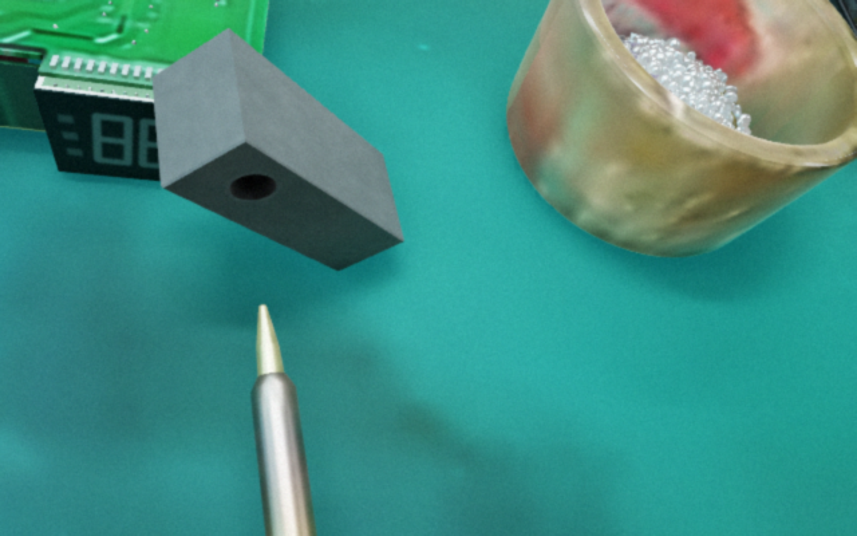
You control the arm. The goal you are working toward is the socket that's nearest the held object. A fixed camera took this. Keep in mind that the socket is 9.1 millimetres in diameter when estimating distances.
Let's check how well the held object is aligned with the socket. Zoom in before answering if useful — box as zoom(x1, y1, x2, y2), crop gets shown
zoom(20, 70, 430, 480)
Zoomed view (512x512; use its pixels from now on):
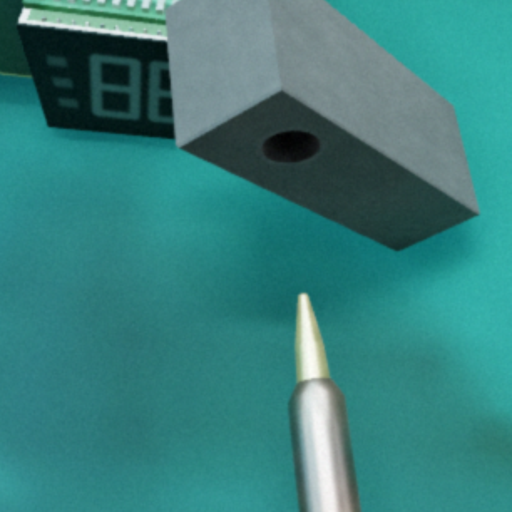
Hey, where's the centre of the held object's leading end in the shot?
(302, 293)
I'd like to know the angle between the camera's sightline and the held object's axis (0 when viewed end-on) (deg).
66°
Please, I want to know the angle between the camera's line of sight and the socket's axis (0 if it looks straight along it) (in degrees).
57°
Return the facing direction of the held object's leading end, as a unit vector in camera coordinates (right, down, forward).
[-0.22, -0.88, 0.42]
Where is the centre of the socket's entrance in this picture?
(291, 147)
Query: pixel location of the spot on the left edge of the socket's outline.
(261, 150)
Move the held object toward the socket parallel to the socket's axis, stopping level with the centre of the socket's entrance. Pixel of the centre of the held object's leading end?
(280, 140)
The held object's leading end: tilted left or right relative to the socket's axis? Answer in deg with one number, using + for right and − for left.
+1
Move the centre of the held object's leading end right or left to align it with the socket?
Right
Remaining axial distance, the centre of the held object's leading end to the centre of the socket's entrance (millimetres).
26 mm
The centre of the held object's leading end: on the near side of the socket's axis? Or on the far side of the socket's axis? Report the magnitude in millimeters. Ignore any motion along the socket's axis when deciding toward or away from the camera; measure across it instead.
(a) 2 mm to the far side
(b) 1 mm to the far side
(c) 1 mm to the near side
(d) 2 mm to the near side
d
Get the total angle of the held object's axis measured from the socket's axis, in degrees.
1°
